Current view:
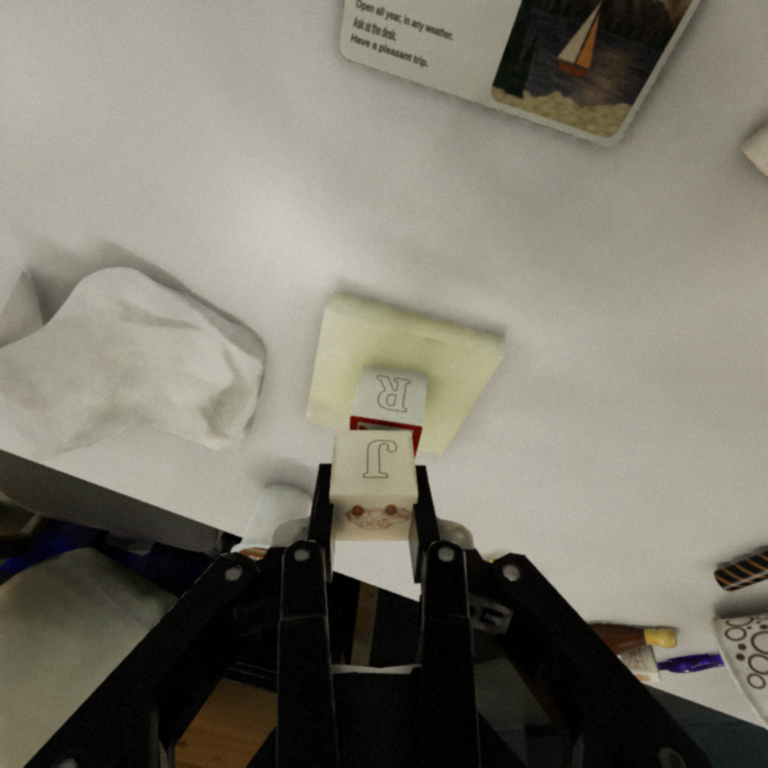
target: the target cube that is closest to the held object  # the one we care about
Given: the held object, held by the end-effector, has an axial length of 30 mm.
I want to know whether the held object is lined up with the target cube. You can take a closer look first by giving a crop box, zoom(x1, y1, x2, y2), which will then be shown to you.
zoom(310, 370, 470, 530)
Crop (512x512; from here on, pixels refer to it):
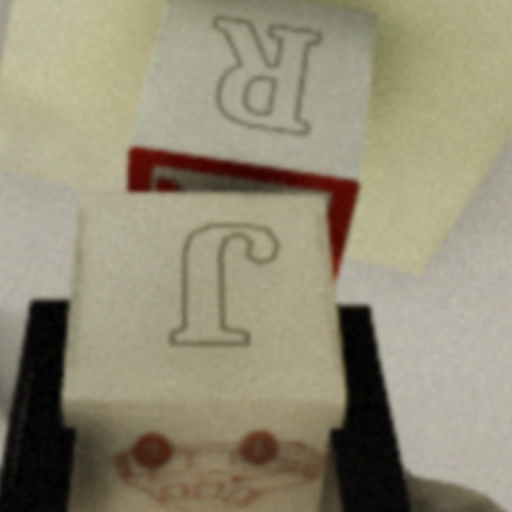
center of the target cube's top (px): x=234, y=233
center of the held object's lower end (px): x=199, y=269
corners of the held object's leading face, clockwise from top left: x=79, y=188, x=324, y=190, x=306, y=342, x=85, y=341
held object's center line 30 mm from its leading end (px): x=201, y=473
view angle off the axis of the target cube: 53.2°
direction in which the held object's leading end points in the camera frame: [-0.03, -0.63, 0.78]
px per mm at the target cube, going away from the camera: 4.6
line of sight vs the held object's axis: 48.4°
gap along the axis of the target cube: 6.2 mm
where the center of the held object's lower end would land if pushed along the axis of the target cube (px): x=206, y=230

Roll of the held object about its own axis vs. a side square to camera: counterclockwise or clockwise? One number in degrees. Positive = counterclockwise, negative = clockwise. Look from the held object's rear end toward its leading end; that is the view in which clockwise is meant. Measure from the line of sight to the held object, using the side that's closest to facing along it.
-1.9

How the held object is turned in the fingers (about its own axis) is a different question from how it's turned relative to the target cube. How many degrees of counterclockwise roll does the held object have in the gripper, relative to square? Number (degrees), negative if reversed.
+0.4

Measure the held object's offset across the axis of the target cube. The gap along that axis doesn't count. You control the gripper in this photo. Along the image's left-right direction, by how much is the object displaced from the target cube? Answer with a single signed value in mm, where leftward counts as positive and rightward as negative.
+3.7 mm

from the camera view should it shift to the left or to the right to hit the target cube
to the right

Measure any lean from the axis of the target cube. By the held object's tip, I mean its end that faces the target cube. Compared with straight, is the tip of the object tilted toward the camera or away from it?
The tip is tilted 6.9° away from the camera.

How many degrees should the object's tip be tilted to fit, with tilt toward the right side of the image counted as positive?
8.5°

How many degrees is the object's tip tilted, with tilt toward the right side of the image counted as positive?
-8.5°

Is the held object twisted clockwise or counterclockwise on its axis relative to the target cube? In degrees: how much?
counterclockwise, 2.7°
